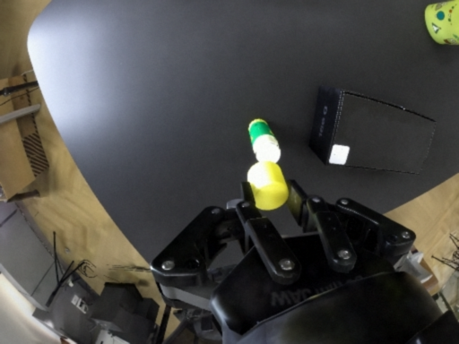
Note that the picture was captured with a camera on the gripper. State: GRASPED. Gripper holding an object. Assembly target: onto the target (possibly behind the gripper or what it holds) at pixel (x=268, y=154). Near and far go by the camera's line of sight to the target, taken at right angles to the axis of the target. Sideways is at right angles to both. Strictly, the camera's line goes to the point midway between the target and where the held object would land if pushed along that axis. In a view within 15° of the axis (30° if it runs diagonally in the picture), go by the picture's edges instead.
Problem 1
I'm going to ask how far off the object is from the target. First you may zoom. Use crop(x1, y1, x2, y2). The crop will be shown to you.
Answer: crop(200, 100, 300, 200)
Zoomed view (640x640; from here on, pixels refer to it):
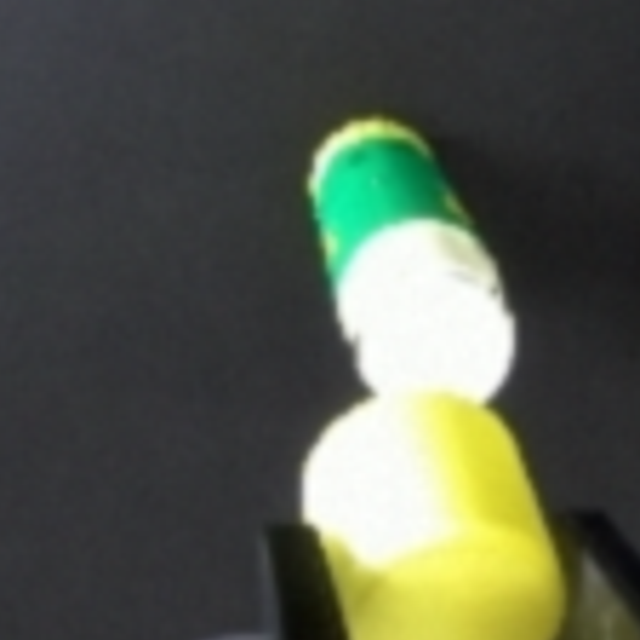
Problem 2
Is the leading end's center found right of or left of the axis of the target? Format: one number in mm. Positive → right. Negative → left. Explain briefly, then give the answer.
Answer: Leading end at (411,482), target at (439,351)
Gap along the axis ≈ 35.5 mm
Pushed straight on, it lands at (386,382)
Its miss has a component of 59.6 px left
Scale that way ≈ 6.11 px/mm
Offset = 59.6 / 6.11 = 9.8 mm
Answer: -9.8
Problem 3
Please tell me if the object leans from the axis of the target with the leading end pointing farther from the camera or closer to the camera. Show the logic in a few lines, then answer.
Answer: If it were straight, the object would be seen about 28° from end-on
It's seen about 38° from end-on
Its back end leans 38 - 28 = 10° farther from the camera, so its leading end points closer to the camera
Answer: closer
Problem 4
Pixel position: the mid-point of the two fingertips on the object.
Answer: (431,583)
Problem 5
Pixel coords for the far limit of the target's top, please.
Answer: (459,418)
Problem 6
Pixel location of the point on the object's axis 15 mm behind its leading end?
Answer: (430,551)
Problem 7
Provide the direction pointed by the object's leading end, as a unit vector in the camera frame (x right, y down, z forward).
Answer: [-0.03, -0.59, 0.81]
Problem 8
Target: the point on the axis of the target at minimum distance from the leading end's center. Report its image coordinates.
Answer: (474,447)
